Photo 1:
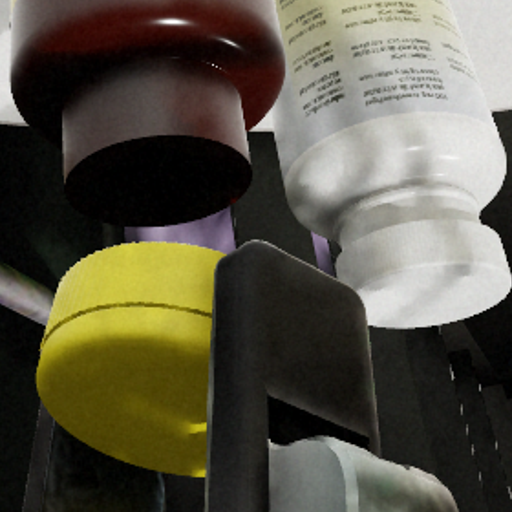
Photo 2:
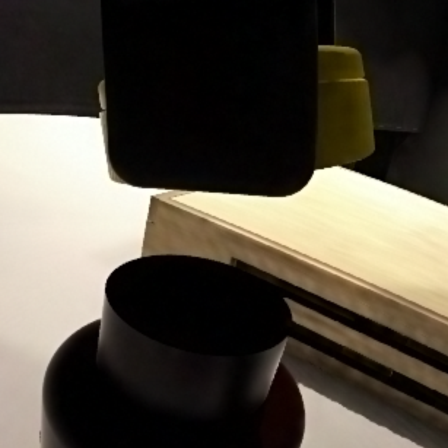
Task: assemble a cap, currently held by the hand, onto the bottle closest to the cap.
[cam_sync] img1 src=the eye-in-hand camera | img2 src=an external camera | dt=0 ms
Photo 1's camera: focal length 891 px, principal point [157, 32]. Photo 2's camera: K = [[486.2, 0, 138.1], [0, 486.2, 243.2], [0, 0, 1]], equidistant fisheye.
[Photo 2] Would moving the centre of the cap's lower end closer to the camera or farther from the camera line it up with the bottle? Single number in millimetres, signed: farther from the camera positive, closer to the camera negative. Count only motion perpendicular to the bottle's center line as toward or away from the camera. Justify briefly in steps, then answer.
Photo 2: leading end at [241, 158], bottle at [200, 297]
Photo 1: leading end at [183, 323], bottle at [158, 185]
Let g be the gap along the axis, d the offset away from photo 2's camera, and s the offset to the right in photo 2
s ≈ 1.6 mm
In photo 2 it looks 21.6 mm out along the axis: 0.88 g + 0.48 d - 0.01 s = 21.6
In photo 1 it looks 21.1 mm out along the axis: 0.88 g - 0.42 d + 0.22 s = 21.1
Solving: g = 24.0 mm, d = 1.0 mm
Final answer: -1.0

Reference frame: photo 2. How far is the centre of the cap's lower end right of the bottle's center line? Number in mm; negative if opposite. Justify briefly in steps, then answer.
Leading end at [241, 158], bottle at [200, 297]
Gap along the axis ≈ 24.1 mm
Pushed straight on, it lands at [210, 296]
Its miss has a component of 9.3 px right
Scale that way ≈ 5.93 px/mm
Offset = 9.3 / 5.93 = 1.6 mm
Final answer: 1.6

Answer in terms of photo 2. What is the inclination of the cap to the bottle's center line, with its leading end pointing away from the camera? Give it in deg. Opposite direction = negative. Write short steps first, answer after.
If it were straight, the cap would be seen about 78° from end-on
It's seen about 83° from end-on
Its tail end leans 83 - 78 = 5° farther from the camera, so its leading end points closer to the camera
Final answer: -5

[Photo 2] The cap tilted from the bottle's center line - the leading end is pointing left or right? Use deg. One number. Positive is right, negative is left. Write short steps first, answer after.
Leading end at [241, 158]
10 mm back along its center line: [232, 93]
If it were straight, that would be at [254, 94]
The difference has a component of 21.5 px left
At about 6.79 px/mm, that's 21.5 / 6.79 = 3.2 mm
Its tail end leans asin(3.2 / 10) = 19° that way, so its leading end points right
Final answer: 19
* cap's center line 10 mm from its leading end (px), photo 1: [173, 384]
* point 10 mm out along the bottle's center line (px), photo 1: [163, 239]
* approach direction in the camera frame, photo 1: [-0.08, -0.78, 0.62]
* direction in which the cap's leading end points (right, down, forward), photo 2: [0.15, 0.95, 0.27]
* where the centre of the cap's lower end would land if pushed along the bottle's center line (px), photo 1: [169, 183]
